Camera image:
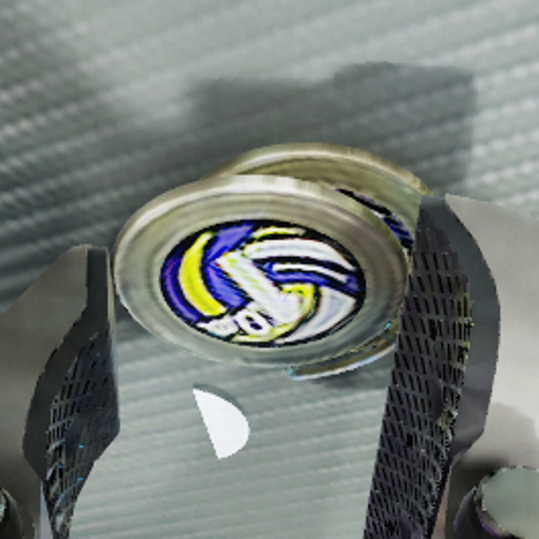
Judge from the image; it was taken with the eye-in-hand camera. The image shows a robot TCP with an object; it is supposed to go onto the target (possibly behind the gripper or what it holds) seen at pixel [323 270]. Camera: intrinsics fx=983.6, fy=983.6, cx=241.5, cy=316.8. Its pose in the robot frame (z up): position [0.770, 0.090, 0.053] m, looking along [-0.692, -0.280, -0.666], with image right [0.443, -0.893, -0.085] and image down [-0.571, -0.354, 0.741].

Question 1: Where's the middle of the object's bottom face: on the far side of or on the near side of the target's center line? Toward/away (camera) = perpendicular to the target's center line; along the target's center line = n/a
near side
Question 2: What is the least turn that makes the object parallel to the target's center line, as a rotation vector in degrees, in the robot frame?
[-4, 5, 0]
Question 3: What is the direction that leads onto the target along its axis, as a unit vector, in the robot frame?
[0.00, 0.00, -1.00]
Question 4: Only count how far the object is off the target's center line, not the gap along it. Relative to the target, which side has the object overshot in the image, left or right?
Left
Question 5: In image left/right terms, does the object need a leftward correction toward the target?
No
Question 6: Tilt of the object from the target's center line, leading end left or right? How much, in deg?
1° left
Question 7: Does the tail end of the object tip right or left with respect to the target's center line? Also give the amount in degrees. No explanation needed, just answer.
1° right
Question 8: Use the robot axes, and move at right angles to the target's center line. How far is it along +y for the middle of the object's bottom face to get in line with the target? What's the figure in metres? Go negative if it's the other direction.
-0.0069
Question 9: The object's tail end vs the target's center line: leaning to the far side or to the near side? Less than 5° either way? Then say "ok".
far side
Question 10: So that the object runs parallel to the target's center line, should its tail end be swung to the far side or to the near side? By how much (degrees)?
6° to the near side
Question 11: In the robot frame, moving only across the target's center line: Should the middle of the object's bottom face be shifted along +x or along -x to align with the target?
+x
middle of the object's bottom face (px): [268, 284]
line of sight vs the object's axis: 52°
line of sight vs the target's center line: 45°
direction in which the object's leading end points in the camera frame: [0.06, -0.81, 0.58]
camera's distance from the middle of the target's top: 13.7 cm
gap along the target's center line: 0.0041 m
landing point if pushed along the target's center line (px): [270, 263]
